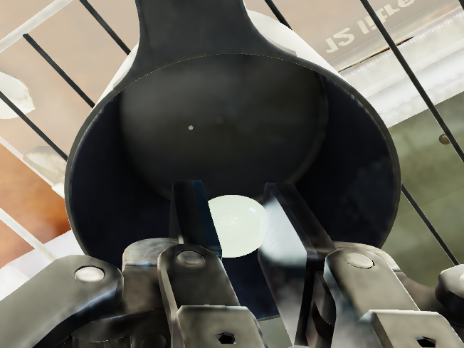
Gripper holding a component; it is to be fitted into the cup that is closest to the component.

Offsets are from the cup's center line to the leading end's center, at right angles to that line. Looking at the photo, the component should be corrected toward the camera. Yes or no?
No
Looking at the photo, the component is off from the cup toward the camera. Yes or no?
Yes
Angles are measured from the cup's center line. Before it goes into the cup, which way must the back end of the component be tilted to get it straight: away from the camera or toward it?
The back end must be tilted 5° toward the camera.
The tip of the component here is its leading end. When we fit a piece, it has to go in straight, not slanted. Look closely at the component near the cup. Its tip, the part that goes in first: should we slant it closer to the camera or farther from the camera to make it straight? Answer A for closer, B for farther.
B
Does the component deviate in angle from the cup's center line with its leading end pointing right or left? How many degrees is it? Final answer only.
2 degrees left
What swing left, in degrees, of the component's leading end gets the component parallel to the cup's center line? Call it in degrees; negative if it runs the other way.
-2
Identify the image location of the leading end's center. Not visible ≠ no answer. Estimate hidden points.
[228, 214]
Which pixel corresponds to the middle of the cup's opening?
[228, 208]
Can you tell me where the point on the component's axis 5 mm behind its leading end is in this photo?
[231, 230]
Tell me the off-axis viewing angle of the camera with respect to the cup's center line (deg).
44
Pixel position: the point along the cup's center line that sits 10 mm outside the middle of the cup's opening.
[231, 237]
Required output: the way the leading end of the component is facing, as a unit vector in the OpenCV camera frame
[0.00, -0.67, 0.74]
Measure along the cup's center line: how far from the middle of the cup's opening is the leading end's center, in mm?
3.1 mm
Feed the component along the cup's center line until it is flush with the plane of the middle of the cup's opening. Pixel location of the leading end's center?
[227, 205]
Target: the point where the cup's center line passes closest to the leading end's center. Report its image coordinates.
[229, 217]
